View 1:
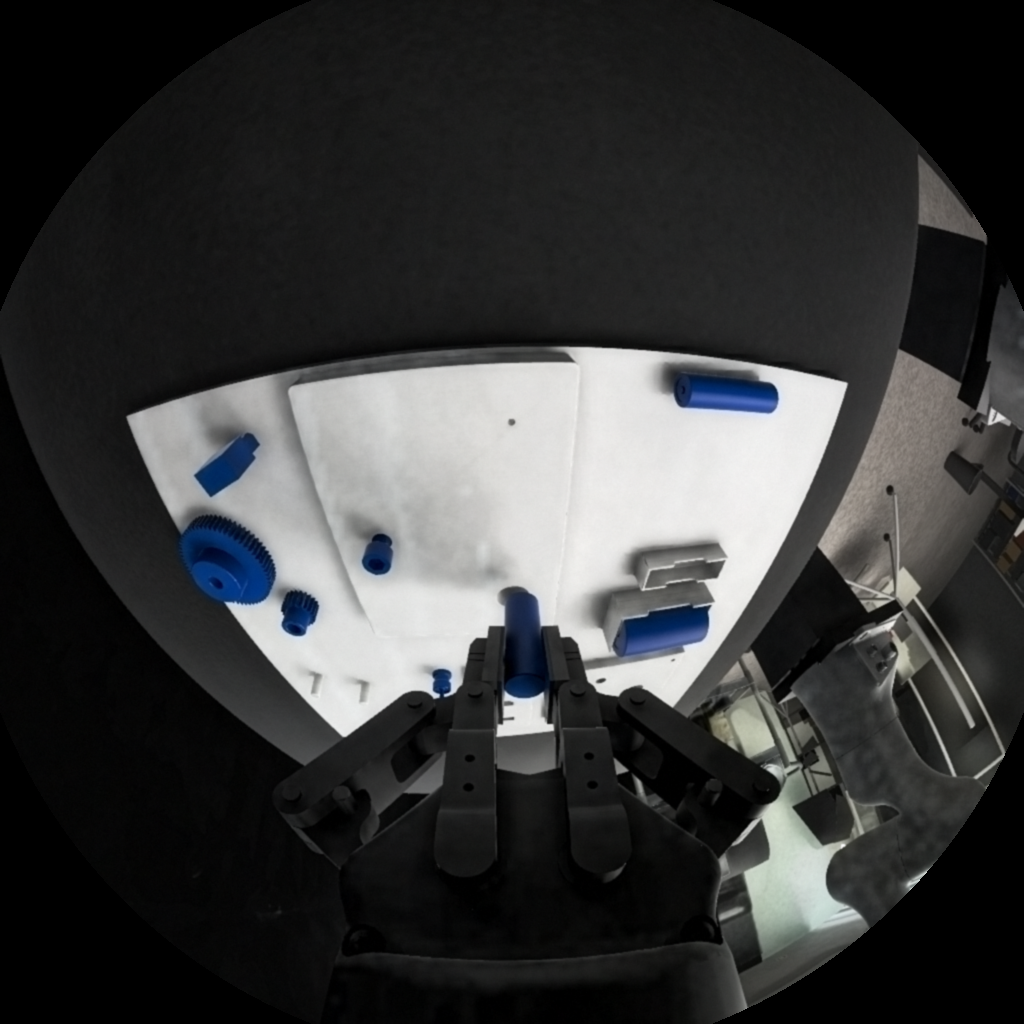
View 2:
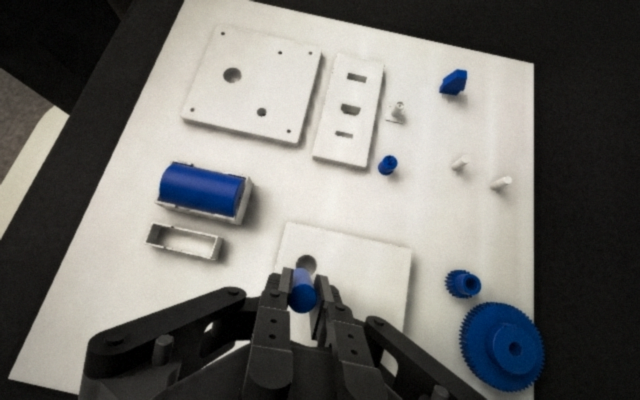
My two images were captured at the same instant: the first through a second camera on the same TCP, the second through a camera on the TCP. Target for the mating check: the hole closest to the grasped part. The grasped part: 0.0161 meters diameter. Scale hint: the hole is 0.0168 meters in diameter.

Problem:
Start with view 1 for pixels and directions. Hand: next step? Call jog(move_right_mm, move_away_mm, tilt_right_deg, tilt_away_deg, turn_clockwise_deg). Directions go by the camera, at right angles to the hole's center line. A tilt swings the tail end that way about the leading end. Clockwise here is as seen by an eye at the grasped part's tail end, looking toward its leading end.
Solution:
jog(-3.8, 10.3, 4, 12, 0)
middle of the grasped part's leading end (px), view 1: (521, 604)
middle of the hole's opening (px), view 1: (512, 597)
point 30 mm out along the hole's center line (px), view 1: (519, 645)
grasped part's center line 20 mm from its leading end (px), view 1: (522, 633)
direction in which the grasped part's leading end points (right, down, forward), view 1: [-0.01, -0.45, 0.90]
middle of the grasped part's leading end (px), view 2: (299, 279)
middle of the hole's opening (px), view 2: (306, 265)
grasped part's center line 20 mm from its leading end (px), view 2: (300, 285)
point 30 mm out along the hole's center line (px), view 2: (307, 264)
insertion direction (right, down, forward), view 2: [-0.06, 0.27, 0.96]
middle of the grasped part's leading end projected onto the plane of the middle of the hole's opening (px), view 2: (300, 278)
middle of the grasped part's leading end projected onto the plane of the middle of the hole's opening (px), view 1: (518, 583)

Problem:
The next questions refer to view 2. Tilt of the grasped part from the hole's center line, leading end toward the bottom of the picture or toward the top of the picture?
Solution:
up
